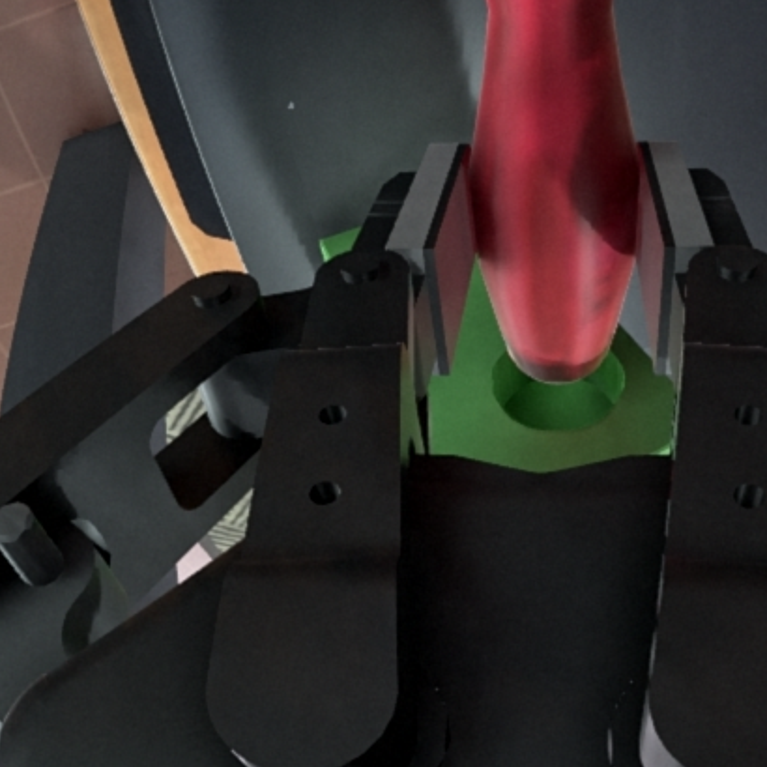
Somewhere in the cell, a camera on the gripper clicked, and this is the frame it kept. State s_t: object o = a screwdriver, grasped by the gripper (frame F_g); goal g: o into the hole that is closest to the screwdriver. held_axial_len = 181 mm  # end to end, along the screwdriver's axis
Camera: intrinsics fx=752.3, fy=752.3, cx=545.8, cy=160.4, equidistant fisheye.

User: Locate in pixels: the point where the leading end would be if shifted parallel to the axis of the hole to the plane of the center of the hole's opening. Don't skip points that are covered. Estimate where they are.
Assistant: [559, 366]
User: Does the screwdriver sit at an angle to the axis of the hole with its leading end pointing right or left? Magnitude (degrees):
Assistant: 0°
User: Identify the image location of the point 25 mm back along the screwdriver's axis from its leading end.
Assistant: [557, 272]
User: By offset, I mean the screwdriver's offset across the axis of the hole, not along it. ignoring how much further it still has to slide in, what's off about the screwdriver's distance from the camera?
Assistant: it's too far
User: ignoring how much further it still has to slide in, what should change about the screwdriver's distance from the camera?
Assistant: make it closer
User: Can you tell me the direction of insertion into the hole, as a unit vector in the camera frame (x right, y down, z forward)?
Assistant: [0.03, 0.83, 0.56]
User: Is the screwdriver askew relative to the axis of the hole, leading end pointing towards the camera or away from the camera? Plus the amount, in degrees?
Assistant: 1° away
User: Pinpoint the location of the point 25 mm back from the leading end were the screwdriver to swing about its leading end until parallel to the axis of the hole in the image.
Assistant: [556, 270]
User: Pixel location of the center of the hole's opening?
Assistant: [557, 378]
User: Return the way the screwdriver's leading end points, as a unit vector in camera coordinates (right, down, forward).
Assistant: [0.03, 0.82, 0.57]
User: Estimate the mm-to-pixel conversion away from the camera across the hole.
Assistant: 3.6
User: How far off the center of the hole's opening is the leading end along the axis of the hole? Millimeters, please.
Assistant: 3 mm
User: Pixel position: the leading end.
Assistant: [559, 357]
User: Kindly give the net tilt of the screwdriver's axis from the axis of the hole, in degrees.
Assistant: 1
